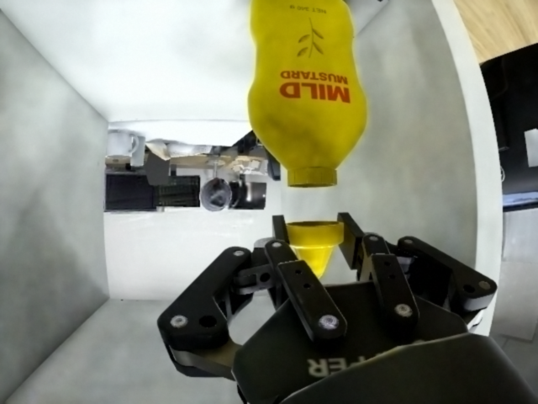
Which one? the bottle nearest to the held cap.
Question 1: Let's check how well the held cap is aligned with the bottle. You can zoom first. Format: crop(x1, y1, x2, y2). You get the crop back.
crop(250, 140, 380, 270)
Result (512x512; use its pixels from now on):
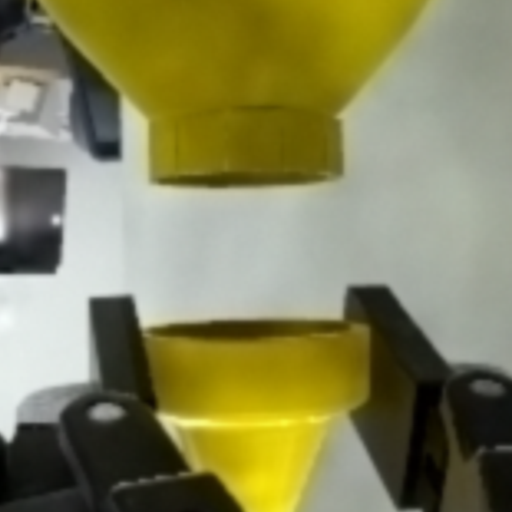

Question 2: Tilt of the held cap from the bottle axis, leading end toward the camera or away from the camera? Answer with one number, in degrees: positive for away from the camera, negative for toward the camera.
-2

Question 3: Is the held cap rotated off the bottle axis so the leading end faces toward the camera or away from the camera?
toward

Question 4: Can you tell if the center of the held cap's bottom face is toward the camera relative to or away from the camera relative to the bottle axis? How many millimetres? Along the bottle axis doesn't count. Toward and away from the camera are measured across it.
Can't tell exactly from this view: somewhere between 19 mm toward and 6 mm away. A closer look or another angle would help.
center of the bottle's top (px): (245, 180)
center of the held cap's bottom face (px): (249, 328)
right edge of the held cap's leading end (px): (369, 325)
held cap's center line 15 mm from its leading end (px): (250, 421)
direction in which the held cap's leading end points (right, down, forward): [-0.03, -1.00, 0.00]
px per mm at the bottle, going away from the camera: 0.5
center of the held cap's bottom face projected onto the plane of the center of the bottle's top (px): (246, 176)
